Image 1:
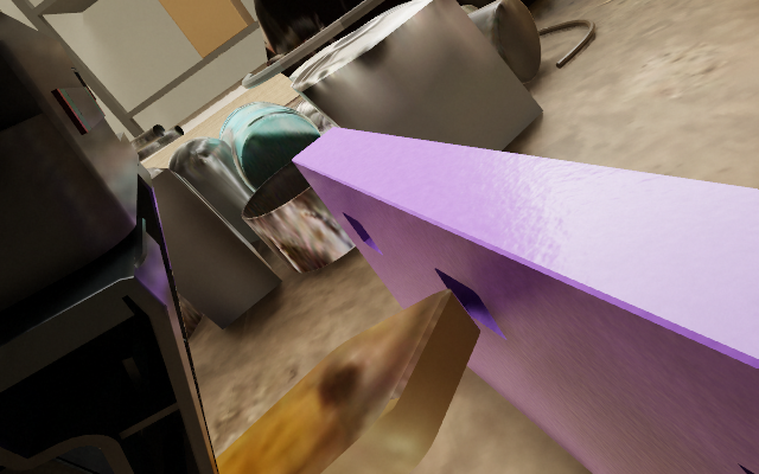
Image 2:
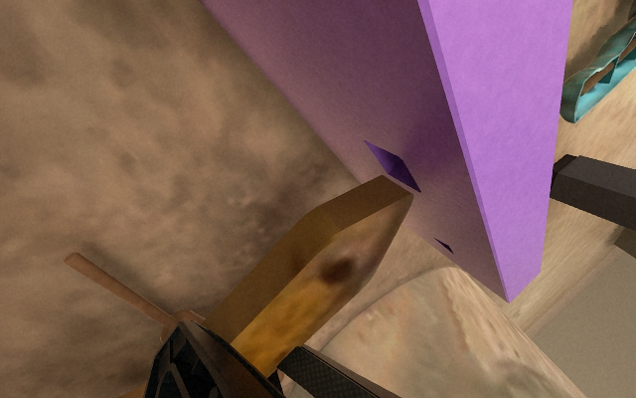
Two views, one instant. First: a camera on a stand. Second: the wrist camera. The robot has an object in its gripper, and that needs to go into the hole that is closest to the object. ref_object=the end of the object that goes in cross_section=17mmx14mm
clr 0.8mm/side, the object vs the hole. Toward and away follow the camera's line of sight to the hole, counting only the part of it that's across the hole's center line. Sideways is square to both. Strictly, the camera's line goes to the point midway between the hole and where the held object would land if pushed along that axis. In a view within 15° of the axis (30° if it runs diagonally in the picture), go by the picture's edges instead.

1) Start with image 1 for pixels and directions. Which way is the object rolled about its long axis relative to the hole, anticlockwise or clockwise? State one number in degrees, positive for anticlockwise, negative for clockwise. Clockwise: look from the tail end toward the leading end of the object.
1

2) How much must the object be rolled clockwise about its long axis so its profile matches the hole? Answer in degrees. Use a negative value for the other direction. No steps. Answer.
1

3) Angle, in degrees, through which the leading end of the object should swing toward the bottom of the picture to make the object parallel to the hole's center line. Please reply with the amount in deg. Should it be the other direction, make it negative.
2

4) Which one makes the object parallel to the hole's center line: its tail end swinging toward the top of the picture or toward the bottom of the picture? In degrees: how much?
2° up

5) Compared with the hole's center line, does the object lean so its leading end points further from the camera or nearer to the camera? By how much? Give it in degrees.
1° nearer

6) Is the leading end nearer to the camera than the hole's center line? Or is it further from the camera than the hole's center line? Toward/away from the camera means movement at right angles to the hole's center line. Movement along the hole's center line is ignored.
Nearer

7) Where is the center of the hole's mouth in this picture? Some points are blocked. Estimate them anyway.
x=468, y=301

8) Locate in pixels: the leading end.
x=464, y=307

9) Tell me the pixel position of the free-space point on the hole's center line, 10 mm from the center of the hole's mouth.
x=436, y=330

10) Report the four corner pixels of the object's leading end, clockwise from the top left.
x=444, y=284, x=453, y=289, x=484, y=330, x=475, y=324

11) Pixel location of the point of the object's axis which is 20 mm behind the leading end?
x=398, y=372

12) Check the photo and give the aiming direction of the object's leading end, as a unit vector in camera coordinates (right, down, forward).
[0.73, -0.66, 0.15]

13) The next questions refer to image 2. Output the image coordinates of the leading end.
x=399, y=185

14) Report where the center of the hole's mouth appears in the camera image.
x=393, y=167

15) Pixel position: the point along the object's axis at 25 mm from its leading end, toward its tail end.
x=341, y=243

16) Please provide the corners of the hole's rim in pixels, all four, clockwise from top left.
x=363, y=139, x=401, y=157, x=423, y=194, x=387, y=174

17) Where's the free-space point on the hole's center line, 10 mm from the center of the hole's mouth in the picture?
x=370, y=192

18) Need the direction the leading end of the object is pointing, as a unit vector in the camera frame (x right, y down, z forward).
[0.68, -0.73, -0.08]

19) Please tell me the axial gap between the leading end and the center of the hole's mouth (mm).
2.6

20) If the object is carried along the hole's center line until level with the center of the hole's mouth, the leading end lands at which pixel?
x=405, y=178

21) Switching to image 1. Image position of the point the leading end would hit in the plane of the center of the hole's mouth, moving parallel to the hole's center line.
x=473, y=299
